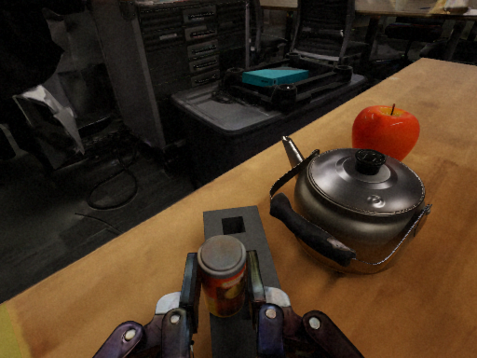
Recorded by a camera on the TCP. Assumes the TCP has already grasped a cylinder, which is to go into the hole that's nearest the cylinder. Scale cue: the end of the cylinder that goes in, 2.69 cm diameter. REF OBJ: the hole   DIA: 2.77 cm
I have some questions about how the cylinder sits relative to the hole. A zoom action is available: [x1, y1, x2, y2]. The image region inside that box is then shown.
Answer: [130, 208, 280, 358]
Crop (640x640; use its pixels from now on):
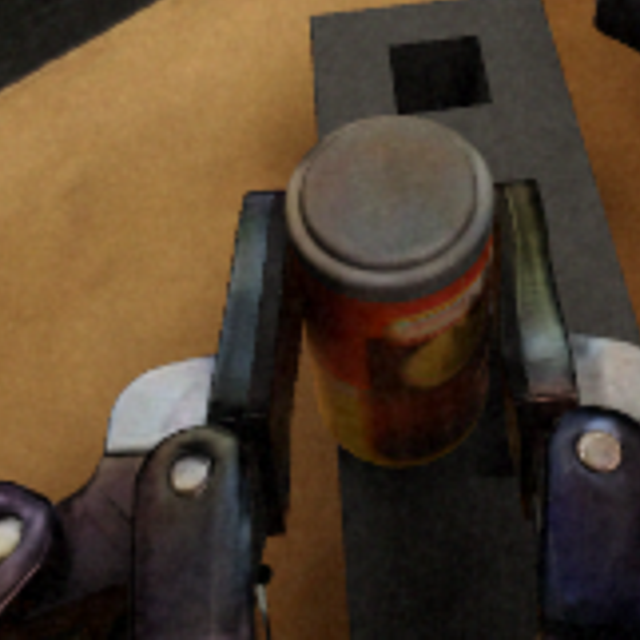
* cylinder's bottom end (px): (402, 382)
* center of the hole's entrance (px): (496, 390)
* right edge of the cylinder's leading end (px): (488, 378)
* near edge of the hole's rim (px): (503, 479)
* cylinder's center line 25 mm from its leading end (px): (396, 295)
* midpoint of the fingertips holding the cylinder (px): (392, 230)
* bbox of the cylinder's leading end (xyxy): [316, 304, 487, 469]
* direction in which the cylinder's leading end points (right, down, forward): [0.00, 0.78, 0.63]
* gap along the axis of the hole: 5.5 mm
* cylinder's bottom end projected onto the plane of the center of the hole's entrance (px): (404, 400)
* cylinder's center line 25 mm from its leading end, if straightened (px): (394, 292)
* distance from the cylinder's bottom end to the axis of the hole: 14.8 mm
